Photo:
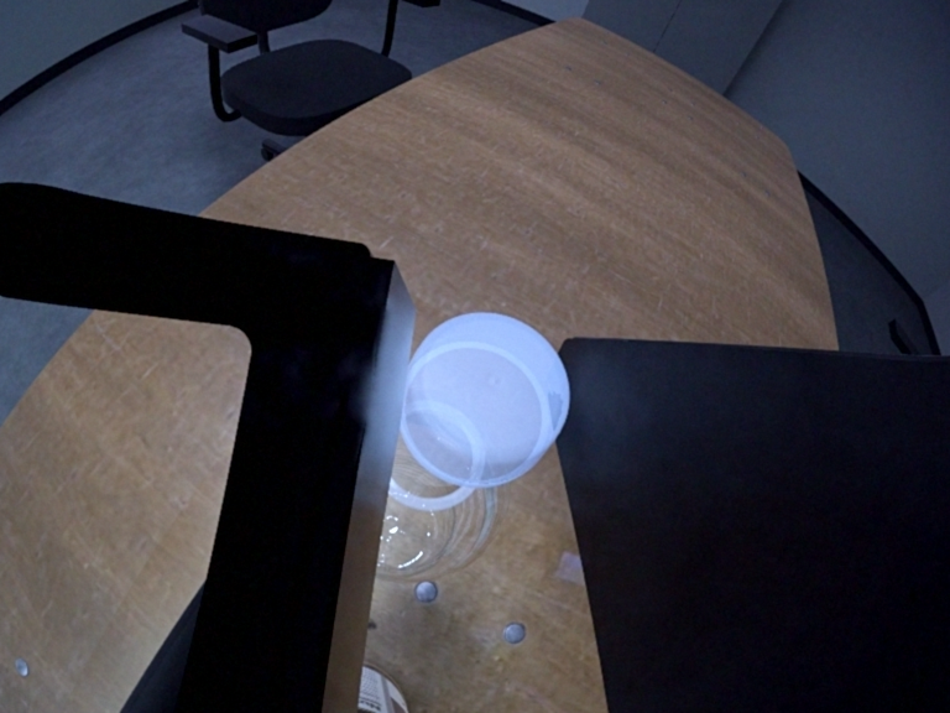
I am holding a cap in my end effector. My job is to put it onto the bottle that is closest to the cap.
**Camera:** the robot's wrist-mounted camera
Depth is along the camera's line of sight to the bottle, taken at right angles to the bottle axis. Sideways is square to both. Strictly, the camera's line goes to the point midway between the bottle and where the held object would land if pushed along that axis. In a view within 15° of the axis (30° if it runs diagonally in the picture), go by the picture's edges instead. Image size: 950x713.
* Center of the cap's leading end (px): (475, 410)
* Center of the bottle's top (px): (429, 452)
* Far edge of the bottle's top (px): (456, 407)
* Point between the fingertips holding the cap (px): (478, 346)
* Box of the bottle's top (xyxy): [370, 399, 485, 510]
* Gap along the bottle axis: 35 mm
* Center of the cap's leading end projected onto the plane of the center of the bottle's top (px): (441, 462)
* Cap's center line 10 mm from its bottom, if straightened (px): (490, 387)

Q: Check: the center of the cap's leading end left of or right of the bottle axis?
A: Right

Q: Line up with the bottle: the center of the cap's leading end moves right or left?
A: Left
